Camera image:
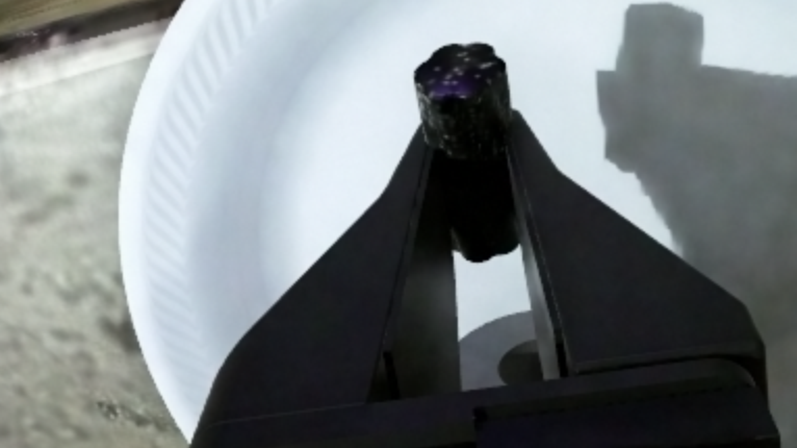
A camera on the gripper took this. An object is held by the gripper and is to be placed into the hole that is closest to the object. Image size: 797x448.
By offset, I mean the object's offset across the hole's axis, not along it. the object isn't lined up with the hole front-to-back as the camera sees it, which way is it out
forward, toward the camera
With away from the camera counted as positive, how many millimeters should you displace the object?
2.5 mm
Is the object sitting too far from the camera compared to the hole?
No
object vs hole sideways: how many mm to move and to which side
6.4 mm, right
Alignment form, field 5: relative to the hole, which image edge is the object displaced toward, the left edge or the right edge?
Left edge
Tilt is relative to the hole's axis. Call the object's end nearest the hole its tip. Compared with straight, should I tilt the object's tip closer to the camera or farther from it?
Closer to the camera.
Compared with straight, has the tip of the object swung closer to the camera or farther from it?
farther
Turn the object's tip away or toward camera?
toward
